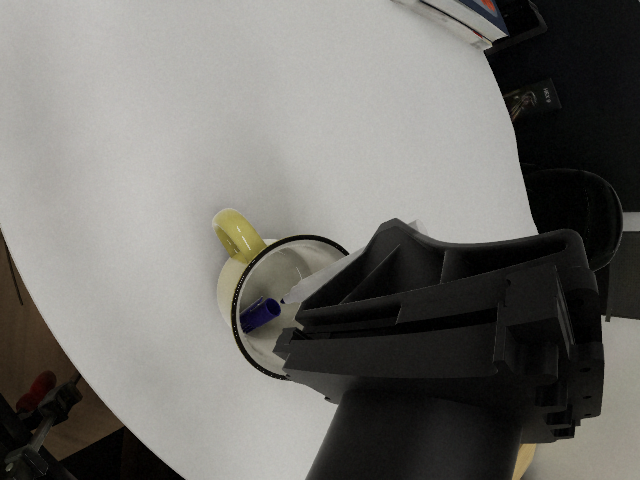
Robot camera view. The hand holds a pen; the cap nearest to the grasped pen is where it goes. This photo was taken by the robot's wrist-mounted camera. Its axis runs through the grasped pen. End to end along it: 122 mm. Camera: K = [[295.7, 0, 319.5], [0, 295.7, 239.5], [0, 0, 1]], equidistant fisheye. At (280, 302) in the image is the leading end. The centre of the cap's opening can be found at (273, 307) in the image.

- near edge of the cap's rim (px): (268, 310)
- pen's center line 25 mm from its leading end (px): (302, 292)
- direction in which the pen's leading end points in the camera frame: [-0.69, 0.44, 0.58]
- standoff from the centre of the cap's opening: 5.4 mm
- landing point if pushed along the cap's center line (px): (276, 305)
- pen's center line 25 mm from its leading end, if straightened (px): (303, 287)

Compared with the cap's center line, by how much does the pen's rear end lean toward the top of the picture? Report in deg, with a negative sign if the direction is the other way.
-5

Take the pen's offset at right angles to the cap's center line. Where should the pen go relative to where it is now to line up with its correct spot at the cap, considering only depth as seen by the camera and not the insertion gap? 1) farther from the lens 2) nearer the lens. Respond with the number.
2

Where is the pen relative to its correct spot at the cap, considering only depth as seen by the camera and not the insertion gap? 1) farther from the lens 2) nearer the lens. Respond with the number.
1

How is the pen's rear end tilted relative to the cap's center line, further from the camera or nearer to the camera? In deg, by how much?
nearer, 9 degrees

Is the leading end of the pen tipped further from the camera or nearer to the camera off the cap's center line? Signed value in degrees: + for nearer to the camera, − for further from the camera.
-9
